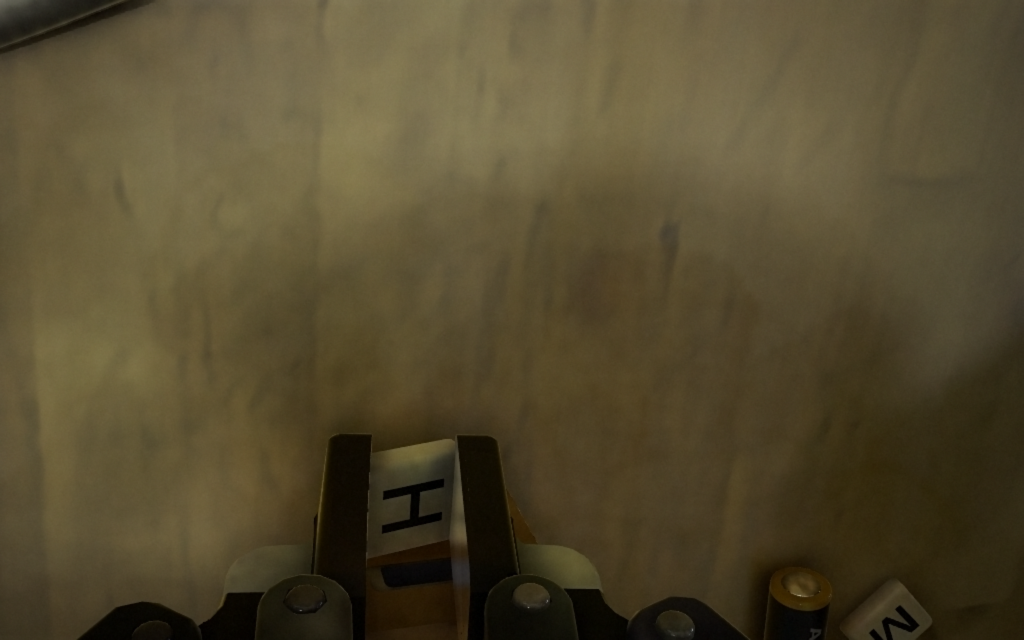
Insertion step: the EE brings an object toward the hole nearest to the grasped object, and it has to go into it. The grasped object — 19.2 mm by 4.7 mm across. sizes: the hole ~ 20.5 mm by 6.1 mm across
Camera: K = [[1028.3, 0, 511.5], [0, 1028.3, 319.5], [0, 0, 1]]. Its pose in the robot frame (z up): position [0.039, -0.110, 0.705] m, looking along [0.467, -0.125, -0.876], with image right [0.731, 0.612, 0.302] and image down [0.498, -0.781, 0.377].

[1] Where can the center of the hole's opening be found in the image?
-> (439, 571)

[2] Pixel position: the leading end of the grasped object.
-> (404, 543)

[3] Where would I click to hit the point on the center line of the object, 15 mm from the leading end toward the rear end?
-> (408, 473)

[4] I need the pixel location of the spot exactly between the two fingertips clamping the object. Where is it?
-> (411, 478)

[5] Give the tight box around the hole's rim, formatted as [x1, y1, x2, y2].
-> [379, 555, 498, 588]

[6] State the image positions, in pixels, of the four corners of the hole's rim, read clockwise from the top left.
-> (379, 567), (489, 555), (498, 574), (386, 588)

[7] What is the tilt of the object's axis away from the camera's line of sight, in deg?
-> 52.0 degrees

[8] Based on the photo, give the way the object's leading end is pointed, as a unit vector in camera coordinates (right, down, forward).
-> [-0.09, 0.90, 0.43]

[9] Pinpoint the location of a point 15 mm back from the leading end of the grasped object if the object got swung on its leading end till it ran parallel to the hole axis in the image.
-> (408, 470)

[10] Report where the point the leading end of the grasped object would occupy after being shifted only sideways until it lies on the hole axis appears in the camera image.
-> (440, 545)

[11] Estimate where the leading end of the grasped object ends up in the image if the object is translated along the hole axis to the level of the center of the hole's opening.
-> (403, 569)

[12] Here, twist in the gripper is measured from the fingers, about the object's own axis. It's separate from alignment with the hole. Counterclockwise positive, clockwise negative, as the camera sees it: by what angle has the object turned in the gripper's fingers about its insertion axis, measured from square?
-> 20.7°

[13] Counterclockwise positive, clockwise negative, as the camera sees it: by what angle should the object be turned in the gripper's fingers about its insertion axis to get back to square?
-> -20.7°

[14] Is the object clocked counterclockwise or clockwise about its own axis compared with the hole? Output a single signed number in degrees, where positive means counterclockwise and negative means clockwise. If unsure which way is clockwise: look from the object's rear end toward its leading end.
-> 9.6

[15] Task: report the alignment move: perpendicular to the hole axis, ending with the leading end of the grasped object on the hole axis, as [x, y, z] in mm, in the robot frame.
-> [5.0, 3.6, 1.7]

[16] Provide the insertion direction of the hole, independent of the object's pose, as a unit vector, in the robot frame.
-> [0.58, -0.82, 0.00]

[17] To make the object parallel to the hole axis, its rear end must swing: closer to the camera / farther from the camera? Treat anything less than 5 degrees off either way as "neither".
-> neither

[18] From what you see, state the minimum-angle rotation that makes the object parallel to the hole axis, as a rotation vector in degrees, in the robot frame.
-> [-3, -2, -1]

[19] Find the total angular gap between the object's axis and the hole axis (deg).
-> 3.6 degrees
